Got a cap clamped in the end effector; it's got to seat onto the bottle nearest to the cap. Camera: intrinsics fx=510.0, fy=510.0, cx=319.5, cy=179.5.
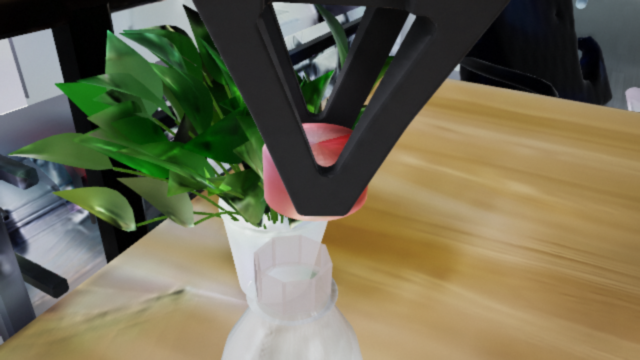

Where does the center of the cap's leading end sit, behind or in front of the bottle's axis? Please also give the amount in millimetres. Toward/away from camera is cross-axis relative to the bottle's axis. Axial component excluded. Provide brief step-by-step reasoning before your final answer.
Lower end at [315, 192], bottle at [292, 257]
Gap along the axis ≈ 26.0 mm
Pushed straight on, it lands at [313, 256]
Its miss has a component of 1.3 px away from the viewer
Scale that way ≈ 1.88 px/mm
Offset = 1.3 / 1.88 = 0.7 mm
=> Behind, 0.7 mm
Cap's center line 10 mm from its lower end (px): [316, 164]
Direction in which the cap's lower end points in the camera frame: [-0.03, 0.86, 0.51]
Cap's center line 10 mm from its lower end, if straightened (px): [316, 164]
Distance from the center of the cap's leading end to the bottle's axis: 7.1 mm
